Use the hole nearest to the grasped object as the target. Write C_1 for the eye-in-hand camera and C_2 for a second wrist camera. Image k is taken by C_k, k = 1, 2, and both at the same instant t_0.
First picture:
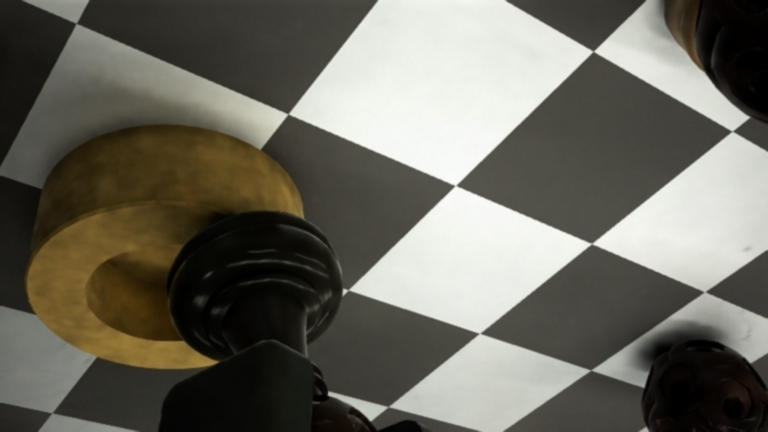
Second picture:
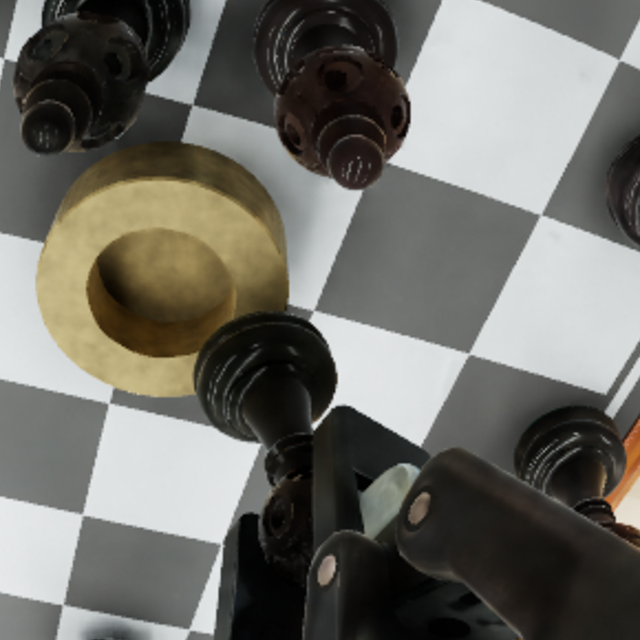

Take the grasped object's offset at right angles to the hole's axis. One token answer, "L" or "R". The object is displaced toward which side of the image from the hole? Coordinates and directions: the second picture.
R
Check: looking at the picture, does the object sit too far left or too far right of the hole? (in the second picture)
Too far right
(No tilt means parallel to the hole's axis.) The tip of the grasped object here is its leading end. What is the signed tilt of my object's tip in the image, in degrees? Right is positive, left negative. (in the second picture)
-14°
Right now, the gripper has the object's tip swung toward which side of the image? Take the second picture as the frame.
Left
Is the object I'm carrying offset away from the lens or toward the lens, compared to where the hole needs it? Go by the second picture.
It's offset away from the lens.
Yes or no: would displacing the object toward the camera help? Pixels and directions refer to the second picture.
Yes
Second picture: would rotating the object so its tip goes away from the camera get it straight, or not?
yes
